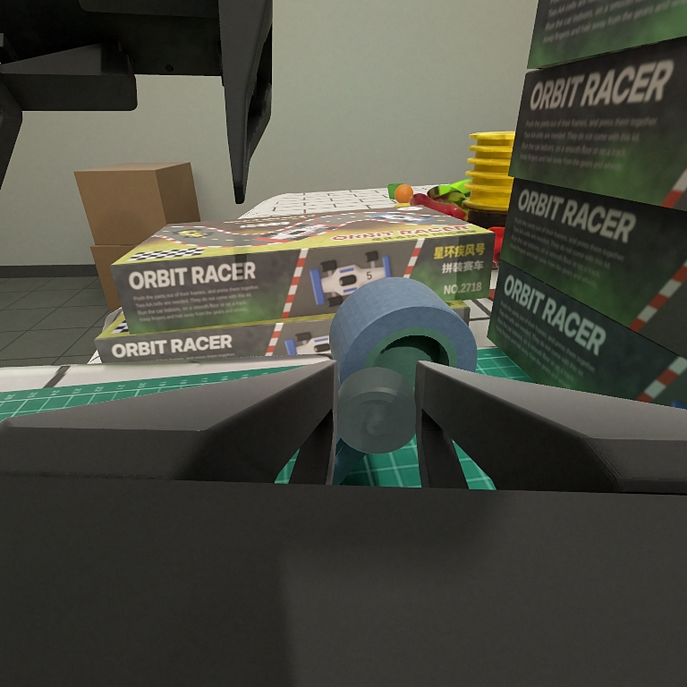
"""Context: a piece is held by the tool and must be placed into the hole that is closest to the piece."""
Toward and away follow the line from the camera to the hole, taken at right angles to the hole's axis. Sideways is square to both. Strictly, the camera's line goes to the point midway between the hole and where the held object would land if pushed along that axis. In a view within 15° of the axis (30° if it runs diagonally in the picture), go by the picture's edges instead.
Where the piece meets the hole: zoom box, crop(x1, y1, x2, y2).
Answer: crop(220, 230, 490, 500)
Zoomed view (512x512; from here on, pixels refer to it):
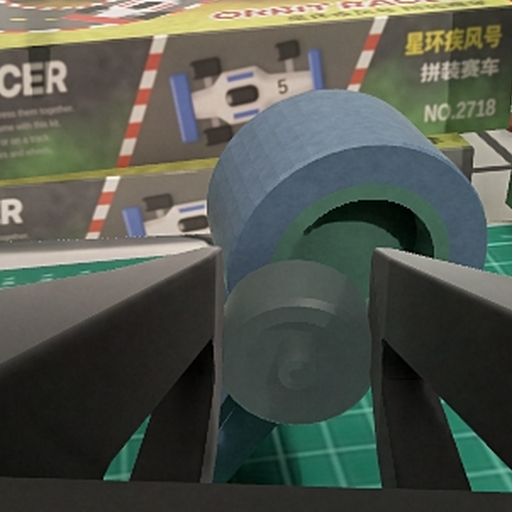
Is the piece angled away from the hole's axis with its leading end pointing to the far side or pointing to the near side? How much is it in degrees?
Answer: far side, 6°
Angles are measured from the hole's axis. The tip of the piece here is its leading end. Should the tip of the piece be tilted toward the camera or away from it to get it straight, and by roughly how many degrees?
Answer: Toward the camera, 6°
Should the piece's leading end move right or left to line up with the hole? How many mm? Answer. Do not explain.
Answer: right, 12.2 mm
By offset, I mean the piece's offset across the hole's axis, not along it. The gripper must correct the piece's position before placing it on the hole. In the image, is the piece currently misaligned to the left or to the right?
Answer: To the left
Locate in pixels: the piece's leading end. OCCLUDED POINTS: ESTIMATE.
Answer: (295, 320)
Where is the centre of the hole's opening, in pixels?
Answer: (360, 268)
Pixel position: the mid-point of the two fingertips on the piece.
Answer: (296, 292)
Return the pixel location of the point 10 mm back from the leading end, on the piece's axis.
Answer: (296, 363)
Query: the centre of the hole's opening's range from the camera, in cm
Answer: 12.3 cm
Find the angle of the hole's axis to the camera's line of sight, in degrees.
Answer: 36°
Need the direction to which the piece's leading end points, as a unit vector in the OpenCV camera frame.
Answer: [0.06, -0.45, 0.89]
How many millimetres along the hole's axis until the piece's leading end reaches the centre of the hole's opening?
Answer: 8.9 mm
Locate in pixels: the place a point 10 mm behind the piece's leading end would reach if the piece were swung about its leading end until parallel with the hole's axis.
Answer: (312, 363)
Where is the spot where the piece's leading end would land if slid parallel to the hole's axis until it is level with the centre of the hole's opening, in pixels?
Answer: (282, 287)
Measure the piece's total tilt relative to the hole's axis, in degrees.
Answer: 13°
